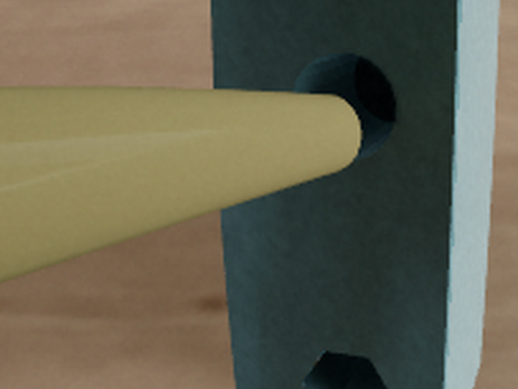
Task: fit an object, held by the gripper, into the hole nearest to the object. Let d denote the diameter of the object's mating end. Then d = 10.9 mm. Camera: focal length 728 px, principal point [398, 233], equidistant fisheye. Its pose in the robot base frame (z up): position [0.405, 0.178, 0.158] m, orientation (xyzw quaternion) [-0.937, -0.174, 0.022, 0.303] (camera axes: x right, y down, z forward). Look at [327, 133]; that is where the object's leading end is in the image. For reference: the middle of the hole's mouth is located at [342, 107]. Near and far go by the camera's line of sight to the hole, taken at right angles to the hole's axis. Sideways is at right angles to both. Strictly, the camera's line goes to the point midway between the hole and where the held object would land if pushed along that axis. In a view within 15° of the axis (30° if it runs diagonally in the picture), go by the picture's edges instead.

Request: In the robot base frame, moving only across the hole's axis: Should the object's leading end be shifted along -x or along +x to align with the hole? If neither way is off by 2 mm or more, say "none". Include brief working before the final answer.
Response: Move toward the bottom of the picture ≈ -1.8 mm, along [0.69, -0.39, -0.61]
Move to the far side ≈ -0.7 mm, along [-0.72, -0.37, -0.58]
x: -1.8 × 0.69 + -0.7 × -0.72 = -0.7 mm
Answer: none
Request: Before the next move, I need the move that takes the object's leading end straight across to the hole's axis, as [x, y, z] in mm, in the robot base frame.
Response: [-0.7, 0.9, 1.5]
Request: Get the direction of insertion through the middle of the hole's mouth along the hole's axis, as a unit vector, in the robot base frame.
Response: [0.00, 0.84, -0.54]
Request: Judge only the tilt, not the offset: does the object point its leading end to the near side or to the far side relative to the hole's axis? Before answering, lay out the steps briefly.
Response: Leading end at [327, 133]
30 mm back along its center line: [123, 162]
If it were straight, that would be at [187, 218]
The difference has a component of 35.1 px to the far side
At about 10.64 px/mm, that's 35.1 / 10.64 = 3.3 mm
Its tail end leans asin(3.3 / 30) = 6° that way, so its leading end points to the near side
Answer: near side
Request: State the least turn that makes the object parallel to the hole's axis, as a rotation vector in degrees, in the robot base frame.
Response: [4, 7, 11]
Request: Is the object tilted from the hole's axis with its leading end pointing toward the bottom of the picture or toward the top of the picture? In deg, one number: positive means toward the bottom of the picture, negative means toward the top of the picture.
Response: 12
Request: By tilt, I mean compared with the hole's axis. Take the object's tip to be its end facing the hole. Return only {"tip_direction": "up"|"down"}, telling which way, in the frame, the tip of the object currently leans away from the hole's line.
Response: {"tip_direction": "down"}
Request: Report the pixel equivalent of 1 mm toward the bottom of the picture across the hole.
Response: 8.5
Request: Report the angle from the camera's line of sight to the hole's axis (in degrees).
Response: 21°
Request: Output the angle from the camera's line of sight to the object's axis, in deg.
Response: 32°
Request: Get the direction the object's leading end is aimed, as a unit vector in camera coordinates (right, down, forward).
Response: [0.43, -0.18, 0.88]
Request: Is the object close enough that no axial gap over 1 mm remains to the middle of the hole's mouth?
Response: no
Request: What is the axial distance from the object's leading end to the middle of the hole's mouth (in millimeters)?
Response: 6.1 mm
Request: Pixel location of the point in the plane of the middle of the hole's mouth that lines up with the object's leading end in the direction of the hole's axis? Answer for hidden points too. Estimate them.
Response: [344, 123]
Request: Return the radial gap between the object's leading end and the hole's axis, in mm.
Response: 1.9 mm
